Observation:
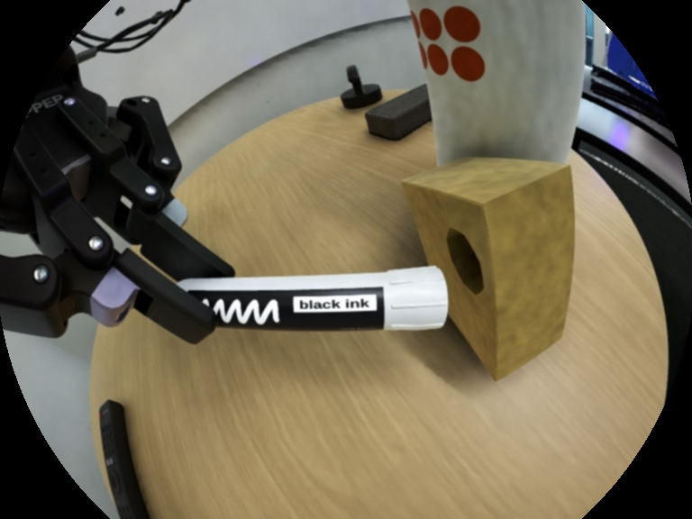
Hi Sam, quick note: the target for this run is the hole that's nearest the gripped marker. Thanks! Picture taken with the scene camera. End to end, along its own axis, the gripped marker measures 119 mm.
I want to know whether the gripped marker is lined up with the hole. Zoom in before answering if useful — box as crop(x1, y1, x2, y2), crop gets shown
crop(180, 120, 550, 490)
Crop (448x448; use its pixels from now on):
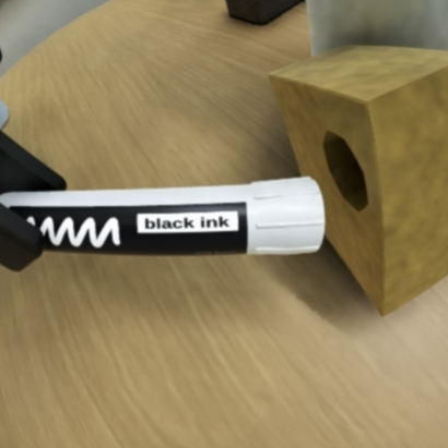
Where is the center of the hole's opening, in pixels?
[344, 171]
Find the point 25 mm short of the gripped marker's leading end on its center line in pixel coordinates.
[215, 220]
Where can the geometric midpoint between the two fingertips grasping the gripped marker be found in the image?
[42, 227]
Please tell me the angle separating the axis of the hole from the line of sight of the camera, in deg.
70
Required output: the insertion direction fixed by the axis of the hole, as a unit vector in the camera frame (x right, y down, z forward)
[0.91, -0.40, -0.09]
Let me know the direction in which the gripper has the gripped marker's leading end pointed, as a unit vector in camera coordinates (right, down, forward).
[1.00, -0.04, -0.07]
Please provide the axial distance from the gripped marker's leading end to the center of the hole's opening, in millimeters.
13.1
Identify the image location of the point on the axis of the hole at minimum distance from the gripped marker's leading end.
[301, 191]
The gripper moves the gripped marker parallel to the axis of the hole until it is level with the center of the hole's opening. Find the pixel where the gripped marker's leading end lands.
[355, 194]
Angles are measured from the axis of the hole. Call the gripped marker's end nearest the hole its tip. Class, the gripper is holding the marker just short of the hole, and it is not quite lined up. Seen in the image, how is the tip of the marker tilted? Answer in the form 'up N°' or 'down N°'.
down 20°
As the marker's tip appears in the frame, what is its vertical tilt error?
Tip tilted down
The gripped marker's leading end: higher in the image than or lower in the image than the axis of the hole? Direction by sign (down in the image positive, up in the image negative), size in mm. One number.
6.8
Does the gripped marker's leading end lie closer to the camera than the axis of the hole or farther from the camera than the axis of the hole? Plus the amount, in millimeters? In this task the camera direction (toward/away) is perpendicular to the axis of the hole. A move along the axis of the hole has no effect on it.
0.9 mm closer
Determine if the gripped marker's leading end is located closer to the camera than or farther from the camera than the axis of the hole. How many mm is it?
0.9 mm closer
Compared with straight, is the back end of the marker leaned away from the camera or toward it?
Toward the camera
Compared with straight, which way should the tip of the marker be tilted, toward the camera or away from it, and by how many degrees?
Toward the camera, 6°
